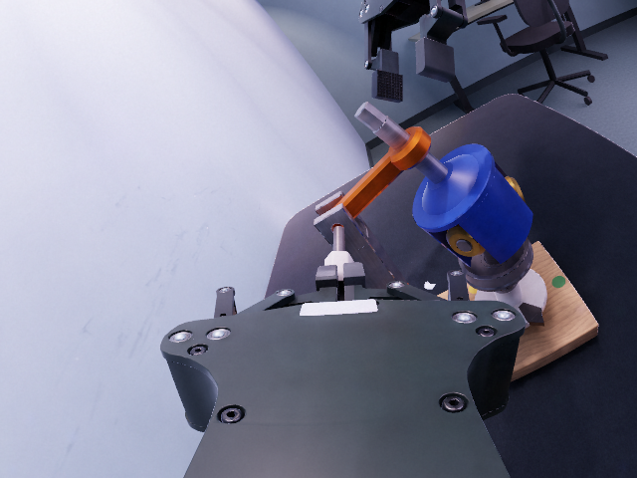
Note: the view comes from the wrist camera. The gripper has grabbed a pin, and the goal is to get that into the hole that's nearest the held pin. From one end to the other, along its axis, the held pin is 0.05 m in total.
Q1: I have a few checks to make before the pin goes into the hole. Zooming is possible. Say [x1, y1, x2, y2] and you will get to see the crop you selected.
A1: [280, 200, 380, 300]
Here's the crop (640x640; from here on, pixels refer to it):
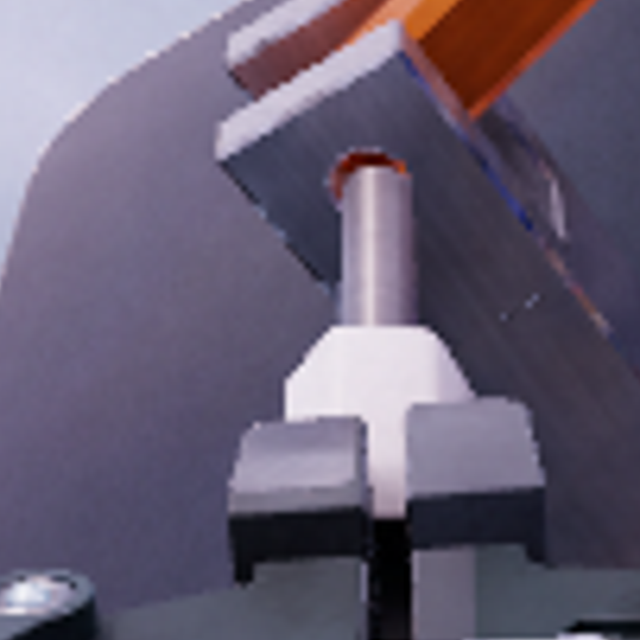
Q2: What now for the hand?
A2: Shift the pin 1 mm to the left and 3 mm away from the viewer. Then push it straight in.
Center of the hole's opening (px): (367, 183)
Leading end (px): (377, 190)
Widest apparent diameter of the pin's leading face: 69 px
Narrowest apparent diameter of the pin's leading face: 58 px
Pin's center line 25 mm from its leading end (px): (378, 365)
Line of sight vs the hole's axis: 32.5°
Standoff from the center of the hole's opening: 5 mm
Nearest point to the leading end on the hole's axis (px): (367, 214)
